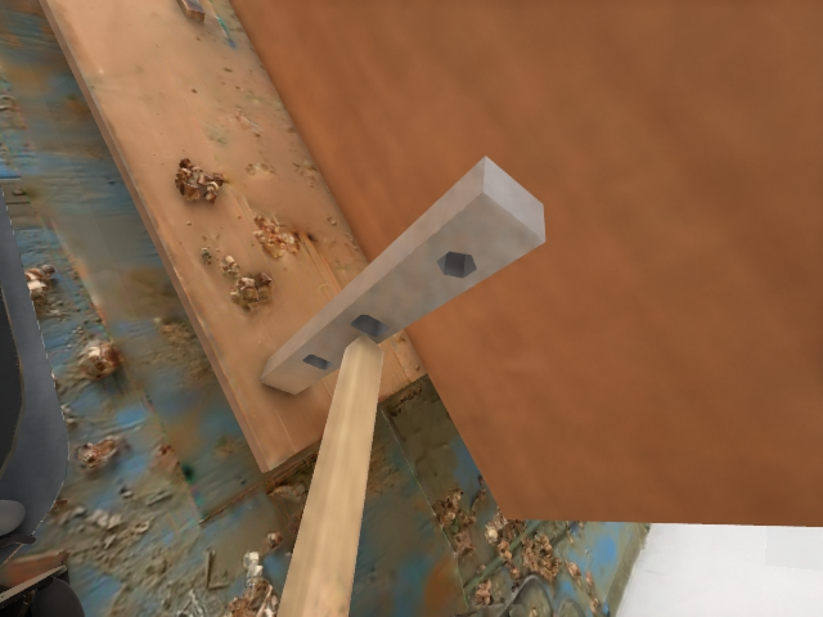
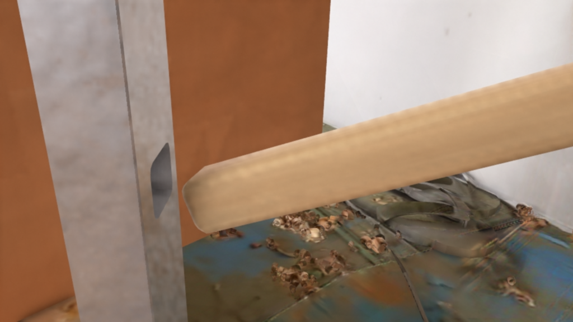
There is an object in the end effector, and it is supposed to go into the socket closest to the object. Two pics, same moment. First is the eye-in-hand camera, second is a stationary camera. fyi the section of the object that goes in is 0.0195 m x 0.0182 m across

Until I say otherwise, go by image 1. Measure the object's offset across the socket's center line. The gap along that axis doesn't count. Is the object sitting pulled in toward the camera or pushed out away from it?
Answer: Pushed out away from the camera, 10.6 mm.

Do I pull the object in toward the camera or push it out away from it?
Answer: Pull it in toward the camera, 10.6 mm.

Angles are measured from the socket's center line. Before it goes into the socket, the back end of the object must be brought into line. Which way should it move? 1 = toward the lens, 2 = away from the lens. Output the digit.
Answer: 2

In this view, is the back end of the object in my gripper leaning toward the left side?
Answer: No

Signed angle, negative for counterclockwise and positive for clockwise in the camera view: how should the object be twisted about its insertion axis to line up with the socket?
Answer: -8°
